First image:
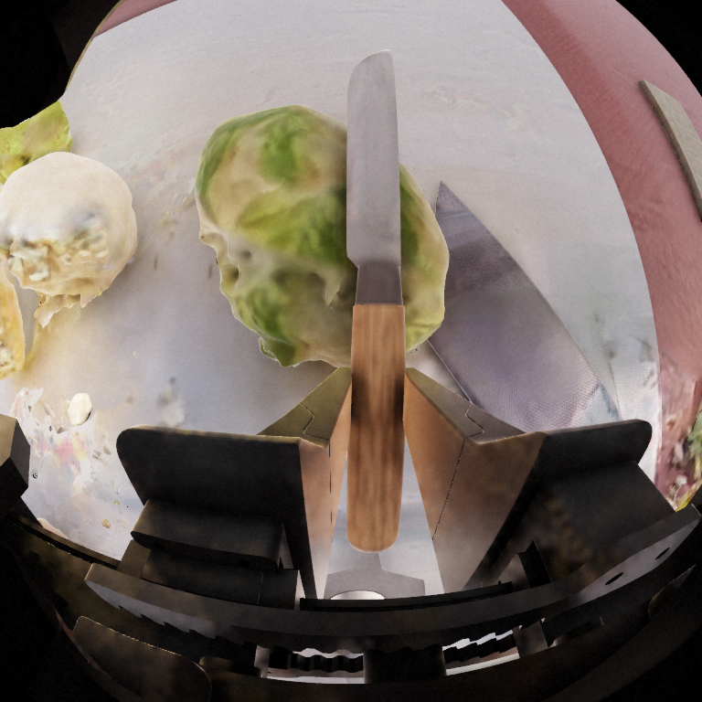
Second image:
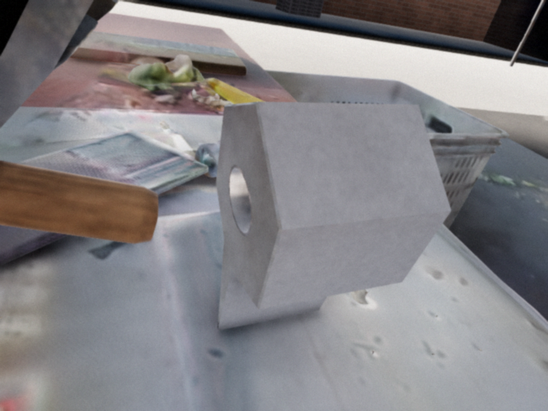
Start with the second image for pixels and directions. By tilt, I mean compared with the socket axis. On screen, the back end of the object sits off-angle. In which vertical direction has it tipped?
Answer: Up
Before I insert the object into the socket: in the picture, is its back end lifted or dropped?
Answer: Lifted
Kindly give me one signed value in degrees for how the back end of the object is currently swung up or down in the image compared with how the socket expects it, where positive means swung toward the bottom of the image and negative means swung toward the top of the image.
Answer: -14.8°
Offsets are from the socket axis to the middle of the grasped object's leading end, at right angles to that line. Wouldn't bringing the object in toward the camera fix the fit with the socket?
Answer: Yes
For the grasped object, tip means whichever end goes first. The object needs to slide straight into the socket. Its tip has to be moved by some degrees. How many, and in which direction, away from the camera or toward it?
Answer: 4.5 degrees, toward the camera.
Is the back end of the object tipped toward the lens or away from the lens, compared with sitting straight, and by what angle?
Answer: Toward the lens, 4.5°
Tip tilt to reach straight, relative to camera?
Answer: 4.5° toward the camera.
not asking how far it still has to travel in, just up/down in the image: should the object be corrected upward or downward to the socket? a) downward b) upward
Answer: b
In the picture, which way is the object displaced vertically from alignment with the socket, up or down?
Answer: Down
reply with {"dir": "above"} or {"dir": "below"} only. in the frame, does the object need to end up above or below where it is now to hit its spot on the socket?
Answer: {"dir": "above"}
